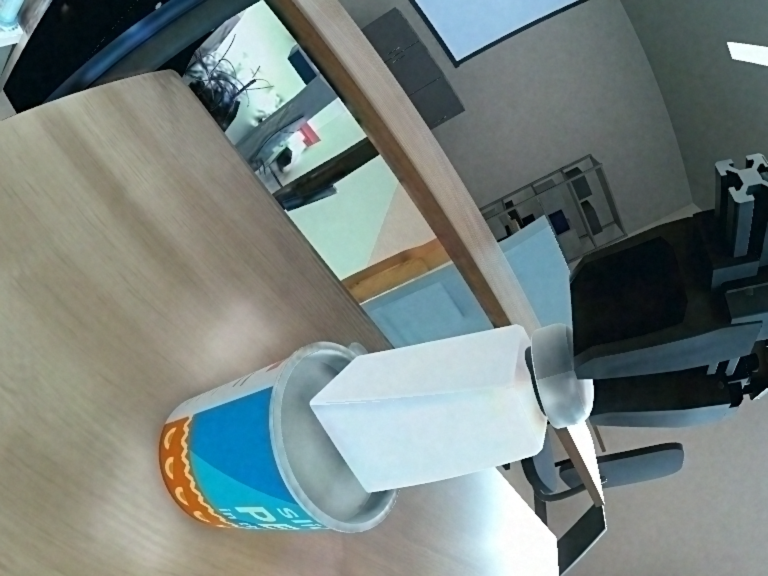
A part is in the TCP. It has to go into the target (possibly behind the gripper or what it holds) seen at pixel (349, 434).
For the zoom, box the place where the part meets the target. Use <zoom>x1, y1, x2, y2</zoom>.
<zoom>110, 126, 560, 576</zoom>
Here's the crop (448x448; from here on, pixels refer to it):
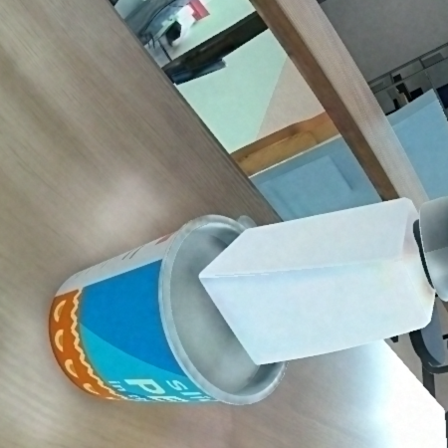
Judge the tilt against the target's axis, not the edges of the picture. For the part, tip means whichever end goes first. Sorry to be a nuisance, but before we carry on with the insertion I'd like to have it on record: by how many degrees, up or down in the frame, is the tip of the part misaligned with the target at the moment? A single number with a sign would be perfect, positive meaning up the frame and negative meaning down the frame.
+5°
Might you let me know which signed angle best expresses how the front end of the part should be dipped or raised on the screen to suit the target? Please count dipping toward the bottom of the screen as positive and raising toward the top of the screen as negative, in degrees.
+5°
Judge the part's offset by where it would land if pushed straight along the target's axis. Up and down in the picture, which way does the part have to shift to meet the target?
Down
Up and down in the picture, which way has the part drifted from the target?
Up
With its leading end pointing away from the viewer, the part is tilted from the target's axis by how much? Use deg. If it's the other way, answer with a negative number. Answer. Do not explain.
4
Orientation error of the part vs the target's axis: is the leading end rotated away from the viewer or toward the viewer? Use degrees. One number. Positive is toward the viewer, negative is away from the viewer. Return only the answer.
-4
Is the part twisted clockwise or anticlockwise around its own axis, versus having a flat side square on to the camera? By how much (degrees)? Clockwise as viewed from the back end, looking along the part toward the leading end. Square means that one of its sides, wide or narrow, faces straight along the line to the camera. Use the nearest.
anticlockwise, 32 degrees
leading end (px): (250, 293)
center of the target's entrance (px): (237, 307)
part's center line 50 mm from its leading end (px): (392, 265)
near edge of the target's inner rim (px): (173, 323)
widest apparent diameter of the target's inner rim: 176 px
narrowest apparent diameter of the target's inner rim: 111 px
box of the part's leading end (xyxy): [195, 223, 291, 366]
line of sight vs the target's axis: 53 degrees
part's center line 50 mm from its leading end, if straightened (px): (391, 248)
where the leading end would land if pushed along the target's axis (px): (238, 296)
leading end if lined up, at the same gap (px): (250, 303)
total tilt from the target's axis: 6 degrees
